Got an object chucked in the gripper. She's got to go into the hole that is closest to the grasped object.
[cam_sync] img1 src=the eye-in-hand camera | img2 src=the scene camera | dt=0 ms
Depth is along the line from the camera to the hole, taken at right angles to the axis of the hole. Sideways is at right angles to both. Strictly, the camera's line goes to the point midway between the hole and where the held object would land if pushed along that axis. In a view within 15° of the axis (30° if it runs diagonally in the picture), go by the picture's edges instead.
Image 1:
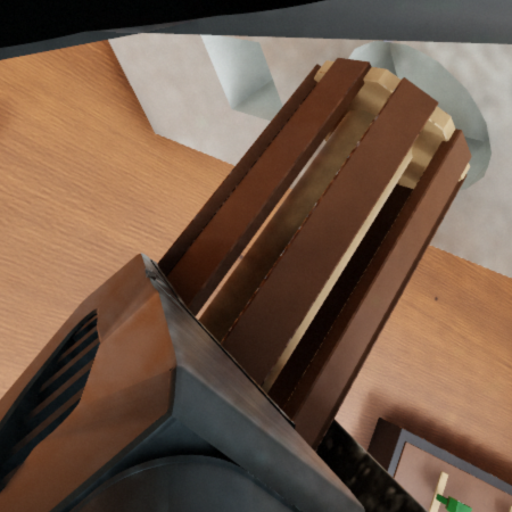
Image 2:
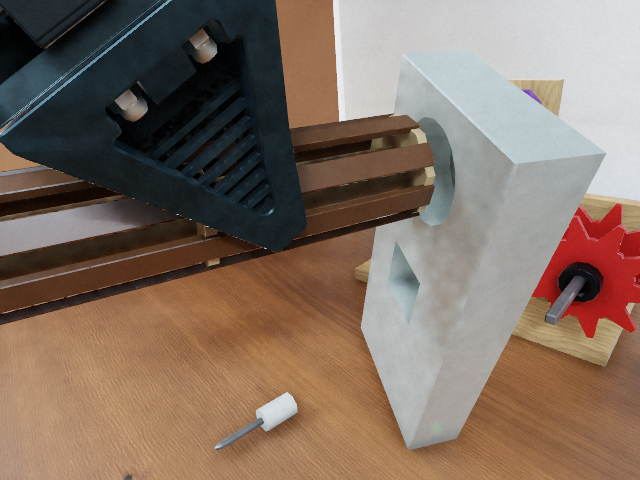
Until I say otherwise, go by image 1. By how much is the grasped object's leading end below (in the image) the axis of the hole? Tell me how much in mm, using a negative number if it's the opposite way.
-3.1
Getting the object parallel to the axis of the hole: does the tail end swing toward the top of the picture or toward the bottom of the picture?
Up
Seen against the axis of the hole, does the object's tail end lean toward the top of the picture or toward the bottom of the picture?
Down
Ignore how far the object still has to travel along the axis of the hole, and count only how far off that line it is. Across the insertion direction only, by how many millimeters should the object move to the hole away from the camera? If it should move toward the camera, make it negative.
+4.1 mm
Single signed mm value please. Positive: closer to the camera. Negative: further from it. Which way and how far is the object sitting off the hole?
4.1
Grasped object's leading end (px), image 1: (385,125)
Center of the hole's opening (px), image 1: (410,119)
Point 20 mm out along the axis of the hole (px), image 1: (361,166)
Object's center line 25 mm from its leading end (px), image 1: (329,209)
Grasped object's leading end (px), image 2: (401,166)
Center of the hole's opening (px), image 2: (427,172)
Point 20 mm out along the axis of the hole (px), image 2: (382,177)
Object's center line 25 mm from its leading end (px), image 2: (349,177)
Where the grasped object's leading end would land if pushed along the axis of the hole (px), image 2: (422,164)
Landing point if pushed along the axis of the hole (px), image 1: (408,103)
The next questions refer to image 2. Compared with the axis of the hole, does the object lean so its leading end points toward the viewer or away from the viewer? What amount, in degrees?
11.9° away
